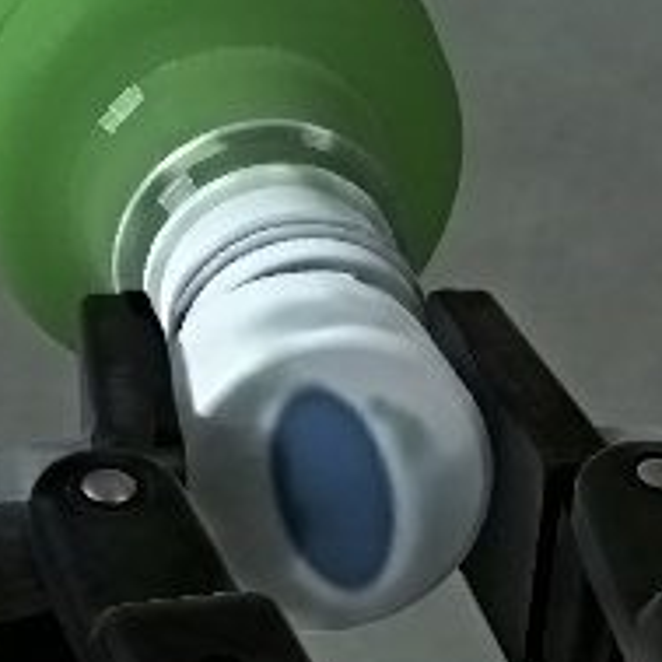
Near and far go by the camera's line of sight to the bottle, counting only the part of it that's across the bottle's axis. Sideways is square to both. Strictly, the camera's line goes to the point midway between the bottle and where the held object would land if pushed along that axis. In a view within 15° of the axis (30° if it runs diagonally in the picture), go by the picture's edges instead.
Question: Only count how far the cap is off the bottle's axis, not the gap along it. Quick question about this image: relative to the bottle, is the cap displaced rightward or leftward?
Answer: It's displaced leftward.

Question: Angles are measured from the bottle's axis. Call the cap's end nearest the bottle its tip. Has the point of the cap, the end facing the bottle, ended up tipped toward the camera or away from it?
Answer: Away from it

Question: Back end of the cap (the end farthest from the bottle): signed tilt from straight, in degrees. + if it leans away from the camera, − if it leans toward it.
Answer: -10.0°

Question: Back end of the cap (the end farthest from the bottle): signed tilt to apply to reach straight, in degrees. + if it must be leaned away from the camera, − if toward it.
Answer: 10.0°
